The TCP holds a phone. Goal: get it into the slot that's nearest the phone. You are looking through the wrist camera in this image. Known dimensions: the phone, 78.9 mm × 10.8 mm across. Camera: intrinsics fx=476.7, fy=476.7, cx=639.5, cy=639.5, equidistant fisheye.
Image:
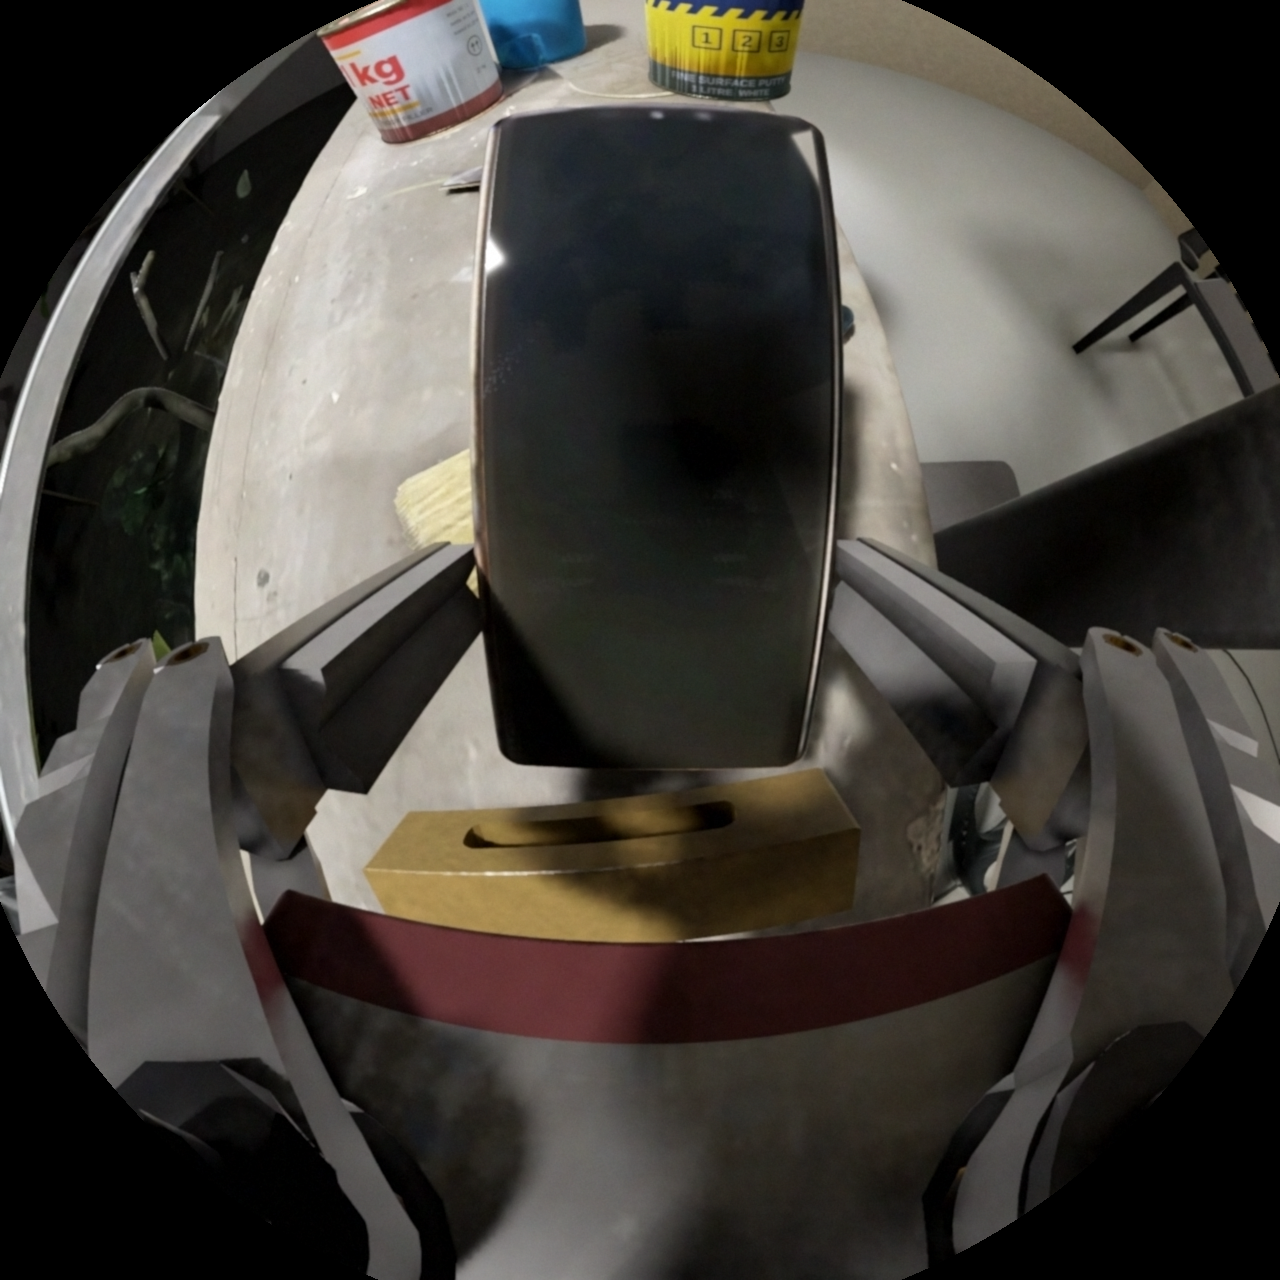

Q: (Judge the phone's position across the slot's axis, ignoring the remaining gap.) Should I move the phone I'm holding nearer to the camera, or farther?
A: I should move it farther.
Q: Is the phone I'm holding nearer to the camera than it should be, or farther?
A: It's nearer than it should be.
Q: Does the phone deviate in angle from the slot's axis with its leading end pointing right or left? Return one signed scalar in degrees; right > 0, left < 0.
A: -8
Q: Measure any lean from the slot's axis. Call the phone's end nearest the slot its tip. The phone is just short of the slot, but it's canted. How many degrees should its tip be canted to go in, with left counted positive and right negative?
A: -8°
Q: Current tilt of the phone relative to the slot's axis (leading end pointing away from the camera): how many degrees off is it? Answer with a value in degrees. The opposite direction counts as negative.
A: +9
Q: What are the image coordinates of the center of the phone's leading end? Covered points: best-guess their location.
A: [652, 761]
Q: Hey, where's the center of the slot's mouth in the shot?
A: [593, 829]
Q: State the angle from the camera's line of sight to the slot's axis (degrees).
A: 56
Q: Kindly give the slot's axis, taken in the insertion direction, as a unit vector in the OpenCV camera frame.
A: [0.16, 0.96, 0.22]
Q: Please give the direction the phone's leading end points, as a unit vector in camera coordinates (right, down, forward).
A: [0.00, 0.94, 0.35]
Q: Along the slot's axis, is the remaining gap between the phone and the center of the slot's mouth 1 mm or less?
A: no
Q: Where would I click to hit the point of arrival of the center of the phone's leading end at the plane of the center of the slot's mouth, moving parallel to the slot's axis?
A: [664, 830]
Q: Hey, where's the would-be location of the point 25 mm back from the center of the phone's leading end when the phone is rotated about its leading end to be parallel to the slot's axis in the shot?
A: [637, 668]
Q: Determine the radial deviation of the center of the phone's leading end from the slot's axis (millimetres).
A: 20.8
